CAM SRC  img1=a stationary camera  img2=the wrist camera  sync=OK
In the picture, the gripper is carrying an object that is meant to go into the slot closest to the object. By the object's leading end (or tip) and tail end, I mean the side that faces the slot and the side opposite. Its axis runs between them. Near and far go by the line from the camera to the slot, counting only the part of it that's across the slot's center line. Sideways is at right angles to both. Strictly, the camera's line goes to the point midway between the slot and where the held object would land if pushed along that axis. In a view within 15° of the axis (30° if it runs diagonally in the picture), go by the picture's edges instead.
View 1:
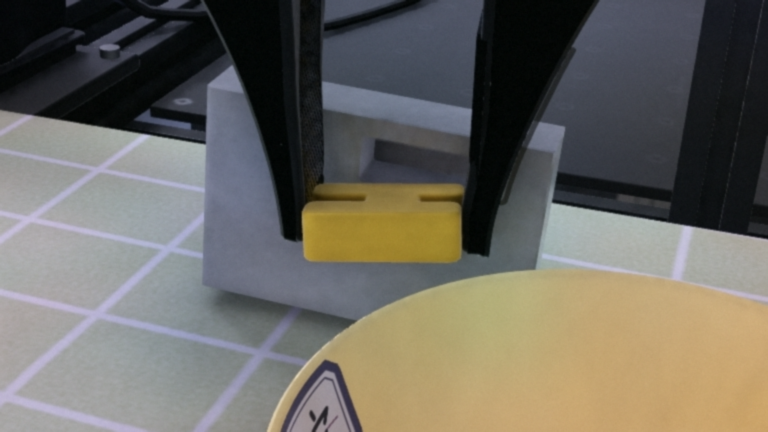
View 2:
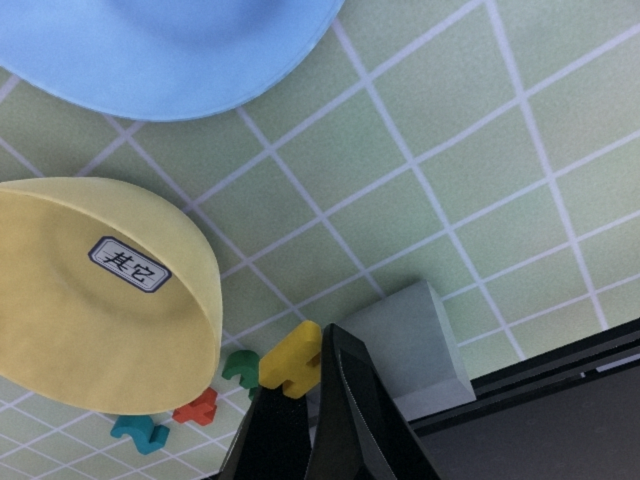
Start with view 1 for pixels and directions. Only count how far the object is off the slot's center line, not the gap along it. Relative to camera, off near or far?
Far

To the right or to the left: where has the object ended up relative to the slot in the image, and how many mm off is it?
To the left, 3.9 mm

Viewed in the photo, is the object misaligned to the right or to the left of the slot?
Left

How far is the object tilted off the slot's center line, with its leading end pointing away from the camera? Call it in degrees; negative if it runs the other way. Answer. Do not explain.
11

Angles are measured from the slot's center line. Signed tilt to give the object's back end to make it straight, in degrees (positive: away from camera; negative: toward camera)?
+11°

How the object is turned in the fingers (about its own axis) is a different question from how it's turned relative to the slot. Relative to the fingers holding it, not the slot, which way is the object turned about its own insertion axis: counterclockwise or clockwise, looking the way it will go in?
Counterclockwise

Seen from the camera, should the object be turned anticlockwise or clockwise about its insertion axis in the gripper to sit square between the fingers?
Clockwise

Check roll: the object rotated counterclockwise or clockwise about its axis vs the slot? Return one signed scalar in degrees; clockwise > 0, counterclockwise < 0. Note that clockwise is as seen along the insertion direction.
-8

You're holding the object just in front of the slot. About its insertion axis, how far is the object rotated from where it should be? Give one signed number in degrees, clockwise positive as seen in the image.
-8°

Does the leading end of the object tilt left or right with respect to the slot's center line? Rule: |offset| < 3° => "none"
Left

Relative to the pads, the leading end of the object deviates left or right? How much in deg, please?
Left, 1°
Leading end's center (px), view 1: (390, 205)
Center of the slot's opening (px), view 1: (430, 172)
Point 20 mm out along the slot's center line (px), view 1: (410, 206)
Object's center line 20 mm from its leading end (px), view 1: (382, 234)
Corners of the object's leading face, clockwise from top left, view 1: (317, 182), (463, 182), (464, 228), (319, 228)
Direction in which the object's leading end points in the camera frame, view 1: [0.10, -0.31, 0.94]
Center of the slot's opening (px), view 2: (332, 396)
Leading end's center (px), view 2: (320, 369)
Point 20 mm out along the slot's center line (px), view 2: (305, 374)
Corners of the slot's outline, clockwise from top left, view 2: (305, 396), (363, 372), (364, 397), (302, 420)
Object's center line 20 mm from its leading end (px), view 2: (285, 353)
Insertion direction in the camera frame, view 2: [0.62, 0.68, 0.40]
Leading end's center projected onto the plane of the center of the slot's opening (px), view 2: (342, 387)
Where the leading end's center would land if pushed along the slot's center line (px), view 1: (407, 178)
